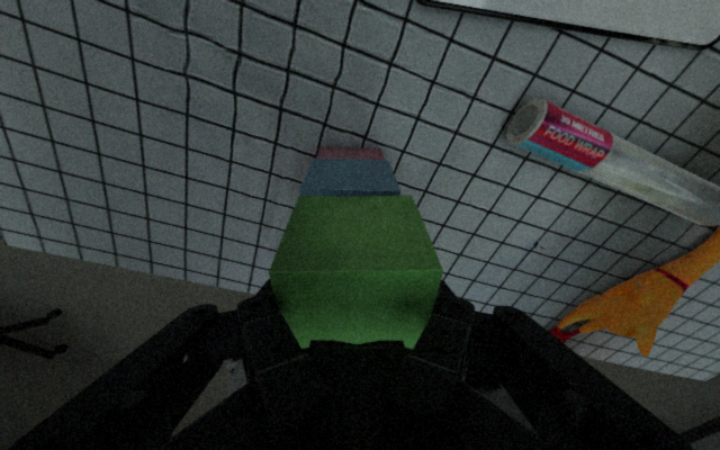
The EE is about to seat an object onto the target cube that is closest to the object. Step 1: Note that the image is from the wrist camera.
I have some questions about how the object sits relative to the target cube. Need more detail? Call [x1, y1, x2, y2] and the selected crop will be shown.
[230, 110, 490, 370]
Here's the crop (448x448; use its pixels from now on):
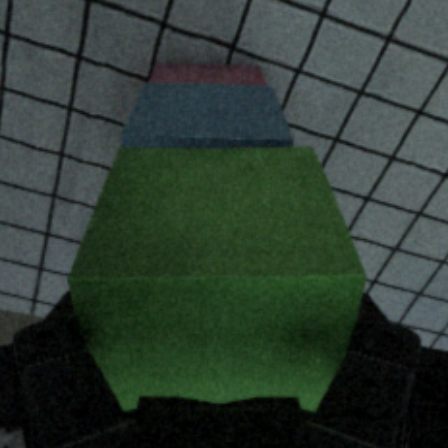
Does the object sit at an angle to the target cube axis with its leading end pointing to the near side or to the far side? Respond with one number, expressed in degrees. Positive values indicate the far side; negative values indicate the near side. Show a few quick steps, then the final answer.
Leading end at (216, 222)
50 mm back along its center line: (218, 314)
If it were straight, that would be at (217, 312)
The difference has a component of 2.0 px to the far side
At about 2.26 px/mm, that's 2.0 / 2.26 = 0.9 mm
Its rear end leans asin(0.9 / 50) = 1° that way, so its leading end points to the near side
=> -1
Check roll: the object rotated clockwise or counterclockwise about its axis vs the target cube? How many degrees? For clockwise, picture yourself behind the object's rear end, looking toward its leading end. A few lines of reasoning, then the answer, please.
Across its leading end, its midline runs from (128, 223) to (303, 221)
Matched to the target cube, that would run from (128, 220) to (303, 224)
So it's rolled about 2° counterclockwise
=> 2° counterclockwise
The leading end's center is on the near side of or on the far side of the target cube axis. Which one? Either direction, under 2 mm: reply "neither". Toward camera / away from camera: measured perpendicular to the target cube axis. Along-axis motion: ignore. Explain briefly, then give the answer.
Leading end at (216, 222), target cube at (205, 212)
Gap along the axis ≈ 12.3 mm
Pushed straight on, it lands at (216, 206)
Its miss has a component of 6.8 px to the near side
Scale that way ≈ 1.91 px/mm
Offset = 6.8 / 1.91 = 3.6 mm
=> Near side
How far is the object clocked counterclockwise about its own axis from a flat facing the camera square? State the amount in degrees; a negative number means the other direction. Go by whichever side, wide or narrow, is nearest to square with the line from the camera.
-1
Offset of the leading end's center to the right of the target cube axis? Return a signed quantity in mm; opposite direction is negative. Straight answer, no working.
+5.0
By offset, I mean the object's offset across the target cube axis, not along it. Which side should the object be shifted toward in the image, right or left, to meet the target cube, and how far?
Left, 5.0 mm
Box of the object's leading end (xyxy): [118, 144, 313, 286]
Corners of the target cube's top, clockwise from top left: (117, 134), (295, 139), (276, 276), (129, 273)
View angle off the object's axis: 36°
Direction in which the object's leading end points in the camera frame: [-0.02, -0.54, 0.84]
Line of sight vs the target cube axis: 33°
